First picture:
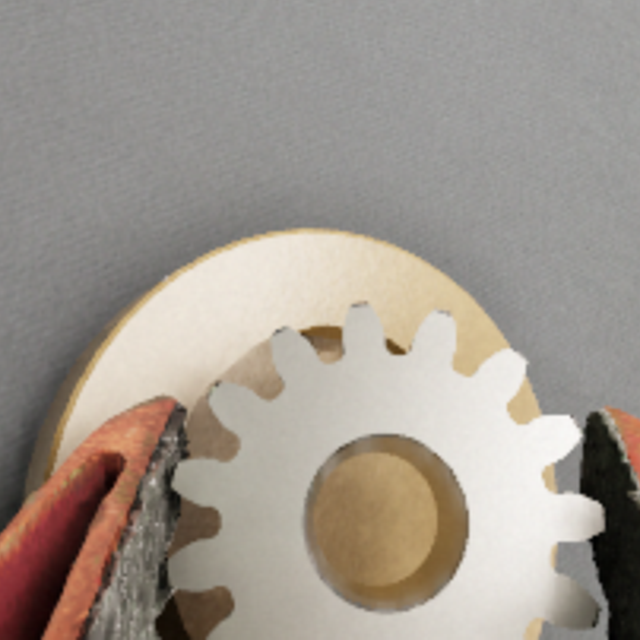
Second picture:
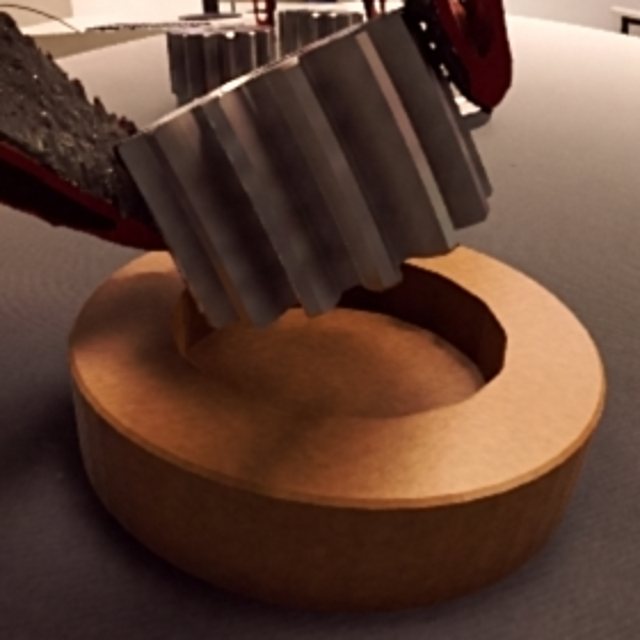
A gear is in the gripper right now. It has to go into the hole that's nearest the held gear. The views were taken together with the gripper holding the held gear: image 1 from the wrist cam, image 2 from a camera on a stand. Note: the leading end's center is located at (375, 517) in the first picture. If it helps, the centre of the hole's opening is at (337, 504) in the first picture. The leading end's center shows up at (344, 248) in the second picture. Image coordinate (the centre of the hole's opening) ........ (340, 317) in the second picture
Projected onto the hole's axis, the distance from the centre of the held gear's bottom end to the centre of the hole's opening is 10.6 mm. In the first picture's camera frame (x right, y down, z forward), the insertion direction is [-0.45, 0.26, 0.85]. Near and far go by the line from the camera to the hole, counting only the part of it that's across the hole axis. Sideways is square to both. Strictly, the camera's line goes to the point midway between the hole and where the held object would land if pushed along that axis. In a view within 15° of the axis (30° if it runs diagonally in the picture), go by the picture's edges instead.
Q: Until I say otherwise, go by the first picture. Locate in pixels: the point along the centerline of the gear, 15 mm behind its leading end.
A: (381, 518)
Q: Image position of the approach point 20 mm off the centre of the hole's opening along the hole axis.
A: (413, 516)
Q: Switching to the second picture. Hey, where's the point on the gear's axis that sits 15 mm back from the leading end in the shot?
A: (295, 144)
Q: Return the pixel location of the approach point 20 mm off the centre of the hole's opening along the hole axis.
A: (345, 177)
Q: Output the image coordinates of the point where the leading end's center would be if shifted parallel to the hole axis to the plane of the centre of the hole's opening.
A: (340, 320)
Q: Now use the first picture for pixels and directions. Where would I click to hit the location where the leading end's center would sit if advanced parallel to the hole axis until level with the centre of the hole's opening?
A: (337, 511)
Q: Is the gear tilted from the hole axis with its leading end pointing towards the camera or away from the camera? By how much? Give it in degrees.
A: 26 degrees away
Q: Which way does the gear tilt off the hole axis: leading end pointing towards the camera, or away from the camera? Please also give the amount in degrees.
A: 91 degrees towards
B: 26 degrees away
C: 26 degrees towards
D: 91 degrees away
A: B
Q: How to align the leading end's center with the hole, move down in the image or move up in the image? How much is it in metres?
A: 0.0008 m up
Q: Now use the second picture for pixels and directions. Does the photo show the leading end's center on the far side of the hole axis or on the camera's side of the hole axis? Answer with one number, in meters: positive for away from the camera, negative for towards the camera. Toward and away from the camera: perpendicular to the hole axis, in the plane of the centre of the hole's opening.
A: -0.0008
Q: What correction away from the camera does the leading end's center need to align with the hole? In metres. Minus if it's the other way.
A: 0.0008
